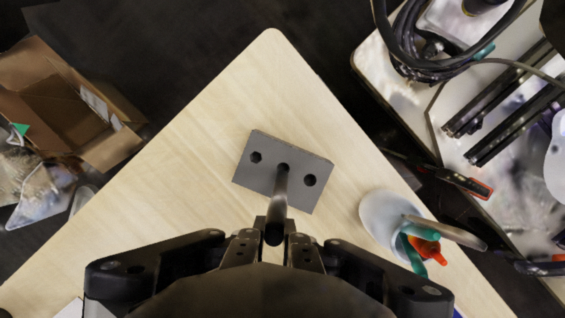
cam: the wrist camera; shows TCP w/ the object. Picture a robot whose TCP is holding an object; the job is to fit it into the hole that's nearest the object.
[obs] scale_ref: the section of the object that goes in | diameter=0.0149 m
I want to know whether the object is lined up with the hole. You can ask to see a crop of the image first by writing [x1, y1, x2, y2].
[240, 130, 340, 230]
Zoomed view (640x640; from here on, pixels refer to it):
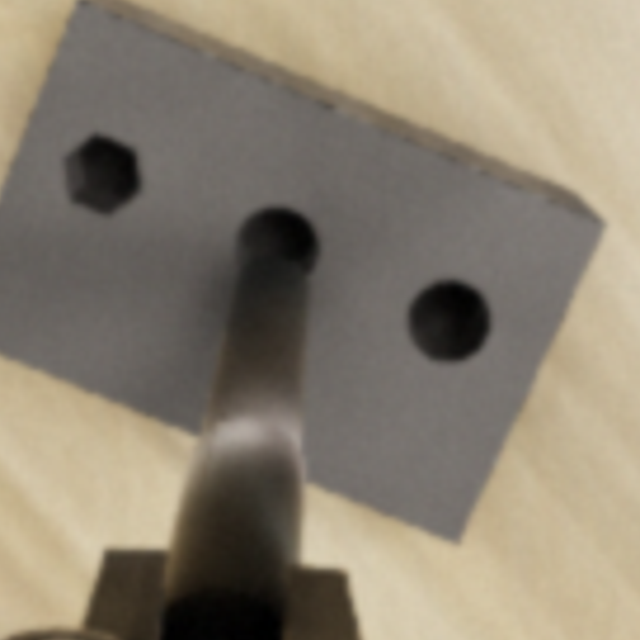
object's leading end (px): (271, 290)
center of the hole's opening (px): (276, 248)
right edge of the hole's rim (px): (318, 248)
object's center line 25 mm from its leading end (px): (265, 335)
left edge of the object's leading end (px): (233, 289)
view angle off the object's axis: 19°
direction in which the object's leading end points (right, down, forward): [0.04, -0.25, 0.97]
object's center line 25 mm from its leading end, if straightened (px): (268, 322)
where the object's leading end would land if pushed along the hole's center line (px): (272, 284)

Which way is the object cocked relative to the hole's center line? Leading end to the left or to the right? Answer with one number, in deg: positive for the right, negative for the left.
+1

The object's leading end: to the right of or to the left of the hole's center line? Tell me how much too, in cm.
0.1 cm left

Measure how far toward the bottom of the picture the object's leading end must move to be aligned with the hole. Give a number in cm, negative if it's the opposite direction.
-0.7

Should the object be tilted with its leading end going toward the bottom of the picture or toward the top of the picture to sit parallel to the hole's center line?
down

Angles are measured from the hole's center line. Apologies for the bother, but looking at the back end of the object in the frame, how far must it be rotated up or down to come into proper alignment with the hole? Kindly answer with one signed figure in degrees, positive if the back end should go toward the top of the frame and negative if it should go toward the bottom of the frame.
+6°
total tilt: 6°
